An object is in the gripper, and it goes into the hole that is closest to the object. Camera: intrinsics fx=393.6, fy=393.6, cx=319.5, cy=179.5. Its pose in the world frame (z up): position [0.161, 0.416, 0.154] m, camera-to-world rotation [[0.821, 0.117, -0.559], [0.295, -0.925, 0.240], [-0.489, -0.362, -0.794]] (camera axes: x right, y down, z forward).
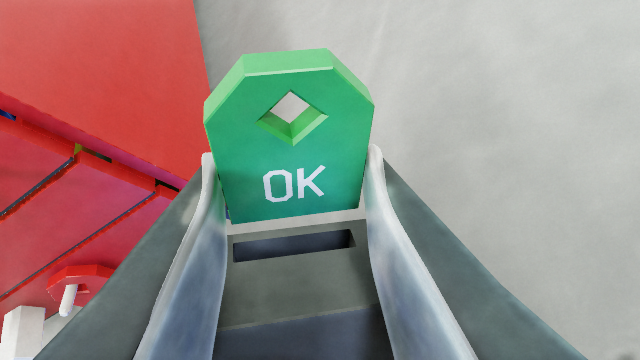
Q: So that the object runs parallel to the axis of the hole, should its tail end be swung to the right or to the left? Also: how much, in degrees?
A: 0.6° right
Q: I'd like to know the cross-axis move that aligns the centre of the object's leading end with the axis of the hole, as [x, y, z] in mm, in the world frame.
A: [-0.2, -0.2, 0.2]
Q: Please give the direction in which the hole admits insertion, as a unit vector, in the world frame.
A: [-0.22, -0.63, -0.74]
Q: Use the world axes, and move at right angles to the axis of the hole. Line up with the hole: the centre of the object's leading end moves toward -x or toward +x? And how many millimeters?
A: 0.2 mm -x
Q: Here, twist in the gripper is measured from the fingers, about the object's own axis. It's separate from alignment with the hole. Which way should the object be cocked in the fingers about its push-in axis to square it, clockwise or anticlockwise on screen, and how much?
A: clockwise, 5.5°
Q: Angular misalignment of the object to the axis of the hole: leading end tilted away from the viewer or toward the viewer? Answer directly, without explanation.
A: Away
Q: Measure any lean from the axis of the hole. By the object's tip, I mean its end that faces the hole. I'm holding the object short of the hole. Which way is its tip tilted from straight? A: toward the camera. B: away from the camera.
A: B
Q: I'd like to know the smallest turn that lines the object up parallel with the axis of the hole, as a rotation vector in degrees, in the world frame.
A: [-13, -5, 8]
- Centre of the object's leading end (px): (294, 206)
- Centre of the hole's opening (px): (294, 244)
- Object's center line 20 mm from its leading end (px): (291, 147)
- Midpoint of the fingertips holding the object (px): (293, 175)
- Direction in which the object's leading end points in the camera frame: [-0.02, 0.64, 0.77]
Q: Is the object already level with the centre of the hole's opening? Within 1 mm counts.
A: No
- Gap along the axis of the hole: 12.2 mm
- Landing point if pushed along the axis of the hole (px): (296, 244)
